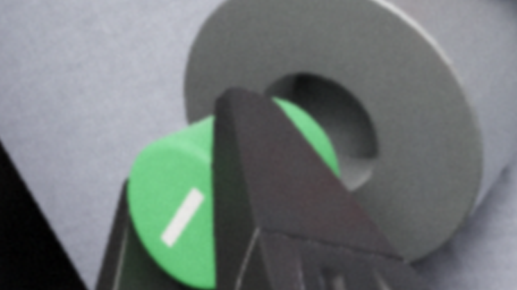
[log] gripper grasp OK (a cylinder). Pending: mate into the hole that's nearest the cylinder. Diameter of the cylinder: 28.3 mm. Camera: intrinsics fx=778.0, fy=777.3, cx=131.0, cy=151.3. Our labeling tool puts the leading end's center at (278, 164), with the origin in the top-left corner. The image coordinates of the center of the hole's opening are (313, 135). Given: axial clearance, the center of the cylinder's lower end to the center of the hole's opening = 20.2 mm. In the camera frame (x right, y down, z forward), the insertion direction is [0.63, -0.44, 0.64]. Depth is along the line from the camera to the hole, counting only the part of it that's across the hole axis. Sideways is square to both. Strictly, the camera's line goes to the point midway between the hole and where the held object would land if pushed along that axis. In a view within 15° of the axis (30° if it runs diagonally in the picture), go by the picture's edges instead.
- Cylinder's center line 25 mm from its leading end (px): (197, 209)
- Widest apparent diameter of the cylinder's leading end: 144 px
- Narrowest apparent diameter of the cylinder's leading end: 110 px
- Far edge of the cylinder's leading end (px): (240, 199)
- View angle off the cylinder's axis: 40.6°
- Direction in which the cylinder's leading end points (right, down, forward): [0.70, -0.31, 0.65]
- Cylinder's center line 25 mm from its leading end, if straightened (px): (207, 228)
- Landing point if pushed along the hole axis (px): (326, 122)
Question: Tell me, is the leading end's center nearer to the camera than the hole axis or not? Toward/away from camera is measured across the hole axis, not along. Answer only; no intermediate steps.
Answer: Yes
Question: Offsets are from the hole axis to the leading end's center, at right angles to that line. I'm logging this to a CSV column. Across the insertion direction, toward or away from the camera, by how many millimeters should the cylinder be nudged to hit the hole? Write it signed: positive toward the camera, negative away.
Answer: -4.9
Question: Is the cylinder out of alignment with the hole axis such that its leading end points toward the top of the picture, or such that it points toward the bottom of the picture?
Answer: Down
